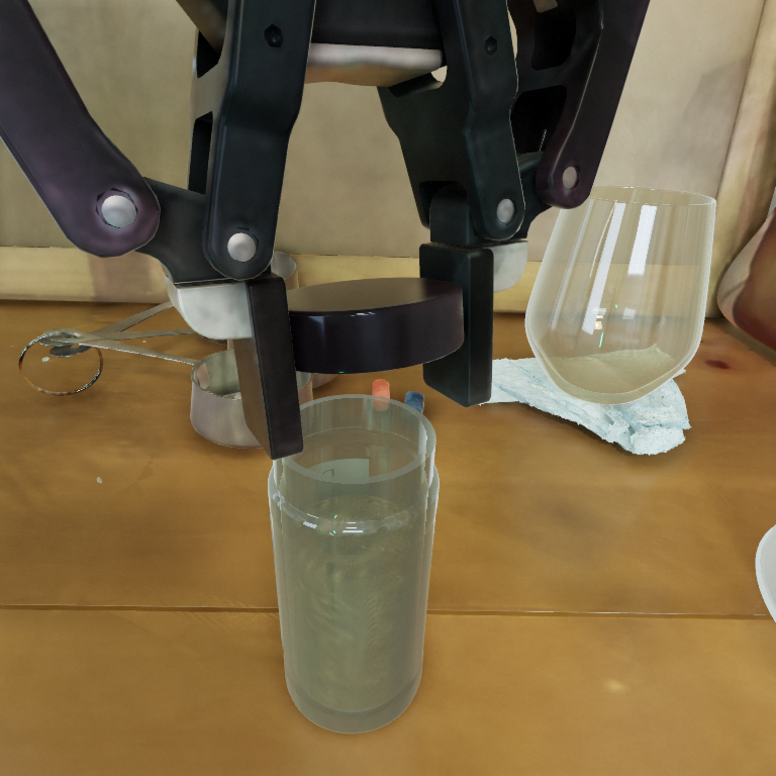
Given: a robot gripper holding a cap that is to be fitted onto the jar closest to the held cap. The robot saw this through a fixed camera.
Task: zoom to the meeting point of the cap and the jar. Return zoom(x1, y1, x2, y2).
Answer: zoom(140, 170, 490, 520)
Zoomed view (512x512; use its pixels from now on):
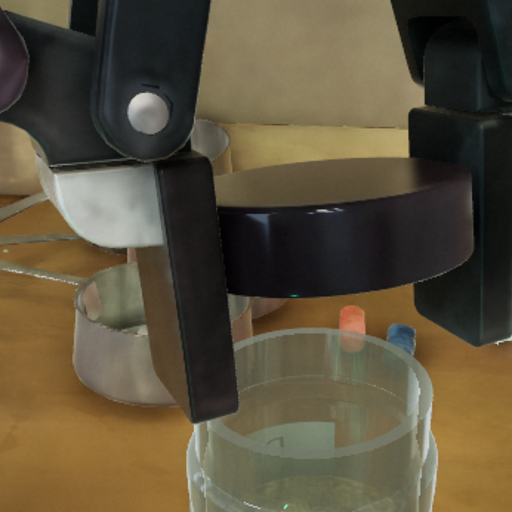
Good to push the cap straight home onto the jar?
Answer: Not yet. Swing the cap's back end 5° to the right and 9° toward the viewer, pivoting on its bottom. Move the cap 2.8 mm to the left and 6.0 mm toward the viewer. Then slide it straight on.
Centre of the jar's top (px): (313, 384)
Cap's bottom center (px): (331, 255)
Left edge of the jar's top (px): (191, 384)
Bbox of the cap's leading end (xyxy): [188, 223, 473, 299]
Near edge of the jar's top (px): (311, 459)
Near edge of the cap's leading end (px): (330, 297)
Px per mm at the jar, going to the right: 6.2
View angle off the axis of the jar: 57°
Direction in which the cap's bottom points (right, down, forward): [0.07, 0.94, 0.33]
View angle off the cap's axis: 76°
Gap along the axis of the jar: 20.0 mm
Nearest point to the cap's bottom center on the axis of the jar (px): (313, 271)
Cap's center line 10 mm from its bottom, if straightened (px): (332, 194)
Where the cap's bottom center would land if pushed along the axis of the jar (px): (330, 365)
